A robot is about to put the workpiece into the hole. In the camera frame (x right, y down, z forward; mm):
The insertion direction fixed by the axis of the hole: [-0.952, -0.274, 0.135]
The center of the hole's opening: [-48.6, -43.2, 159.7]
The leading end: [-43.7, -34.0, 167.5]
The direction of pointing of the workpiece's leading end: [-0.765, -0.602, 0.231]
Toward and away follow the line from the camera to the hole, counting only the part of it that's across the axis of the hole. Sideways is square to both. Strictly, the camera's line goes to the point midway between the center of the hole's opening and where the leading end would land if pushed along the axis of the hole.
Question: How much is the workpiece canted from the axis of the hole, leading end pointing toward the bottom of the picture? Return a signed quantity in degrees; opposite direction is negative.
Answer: -20
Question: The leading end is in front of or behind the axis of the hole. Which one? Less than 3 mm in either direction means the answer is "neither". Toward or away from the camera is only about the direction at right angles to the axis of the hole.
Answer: Behind
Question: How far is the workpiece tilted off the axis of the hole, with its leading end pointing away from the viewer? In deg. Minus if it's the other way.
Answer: 10
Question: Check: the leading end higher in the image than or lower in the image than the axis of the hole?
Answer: Lower
